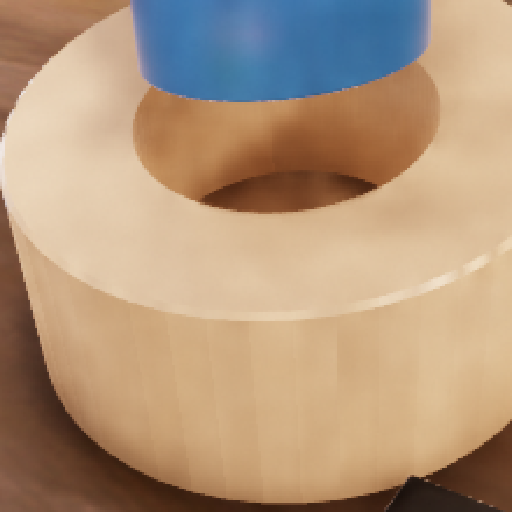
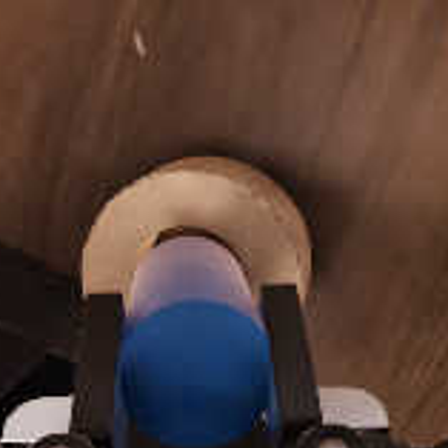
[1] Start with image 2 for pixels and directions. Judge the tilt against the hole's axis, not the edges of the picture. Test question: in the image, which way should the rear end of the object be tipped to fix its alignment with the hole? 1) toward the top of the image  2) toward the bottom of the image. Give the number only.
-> 2

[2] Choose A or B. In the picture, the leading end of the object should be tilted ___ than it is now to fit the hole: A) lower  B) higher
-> B

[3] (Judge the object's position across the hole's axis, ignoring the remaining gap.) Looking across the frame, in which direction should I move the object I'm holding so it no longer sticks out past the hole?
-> To the left.

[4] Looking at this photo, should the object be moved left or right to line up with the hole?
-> It should be moved left.

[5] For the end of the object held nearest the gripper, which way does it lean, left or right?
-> right
